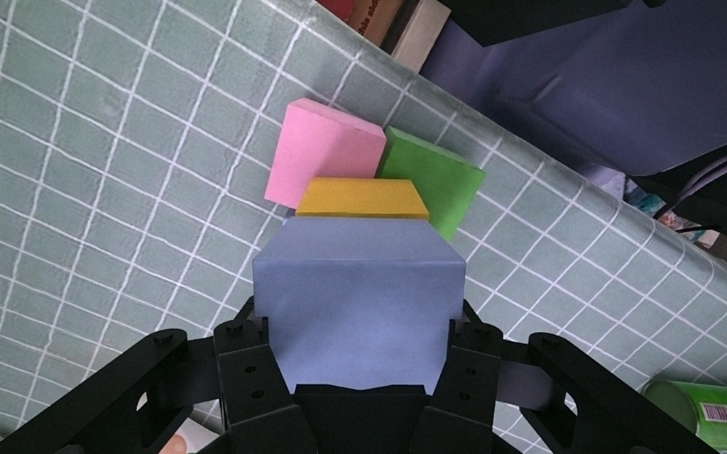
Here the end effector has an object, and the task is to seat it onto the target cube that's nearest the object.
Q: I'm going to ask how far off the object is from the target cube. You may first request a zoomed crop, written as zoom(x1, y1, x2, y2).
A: zoom(180, 170, 460, 450)
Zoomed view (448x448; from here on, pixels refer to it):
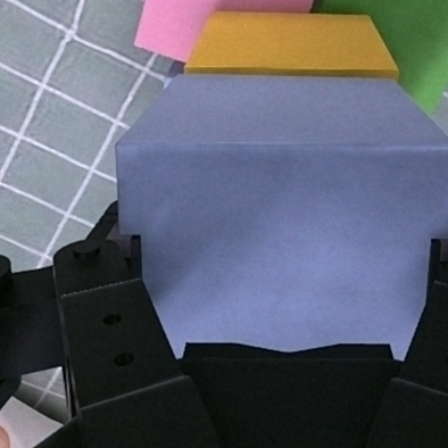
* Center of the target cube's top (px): (289, 164)
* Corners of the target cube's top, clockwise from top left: (181, 66), (399, 69), (382, 248), (192, 247)
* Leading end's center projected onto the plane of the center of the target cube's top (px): (284, 164)
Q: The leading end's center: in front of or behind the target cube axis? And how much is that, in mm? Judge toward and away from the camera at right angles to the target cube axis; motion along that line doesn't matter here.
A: 0 mm
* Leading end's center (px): (284, 177)
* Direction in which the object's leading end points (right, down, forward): [-0.02, -0.23, 0.97]
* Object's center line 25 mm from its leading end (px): (284, 209)
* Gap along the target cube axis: 8 mm
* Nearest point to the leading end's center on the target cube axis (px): (289, 176)
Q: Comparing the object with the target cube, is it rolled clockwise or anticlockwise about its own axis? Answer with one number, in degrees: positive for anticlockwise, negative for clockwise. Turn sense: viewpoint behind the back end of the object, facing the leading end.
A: 0
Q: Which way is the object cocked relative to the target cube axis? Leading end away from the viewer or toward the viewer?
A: Away
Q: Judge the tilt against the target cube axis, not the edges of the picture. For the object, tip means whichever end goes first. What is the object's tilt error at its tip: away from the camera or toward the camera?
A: The tip is off by 9° away from the camera.
